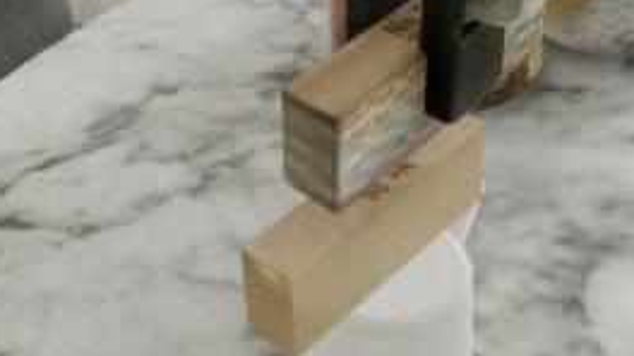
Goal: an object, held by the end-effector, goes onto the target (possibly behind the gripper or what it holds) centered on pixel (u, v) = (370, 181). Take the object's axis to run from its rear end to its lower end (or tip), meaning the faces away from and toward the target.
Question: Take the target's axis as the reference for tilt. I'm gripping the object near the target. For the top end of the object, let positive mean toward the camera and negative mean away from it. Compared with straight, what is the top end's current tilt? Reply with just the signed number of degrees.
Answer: 4

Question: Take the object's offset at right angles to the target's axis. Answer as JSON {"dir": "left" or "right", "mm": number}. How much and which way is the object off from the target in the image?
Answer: {"dir": "right", "mm": 10.8}

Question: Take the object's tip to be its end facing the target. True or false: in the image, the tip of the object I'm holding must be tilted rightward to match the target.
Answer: True

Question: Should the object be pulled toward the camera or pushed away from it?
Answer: pushed

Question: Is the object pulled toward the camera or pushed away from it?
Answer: pulled

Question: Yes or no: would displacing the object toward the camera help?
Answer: No
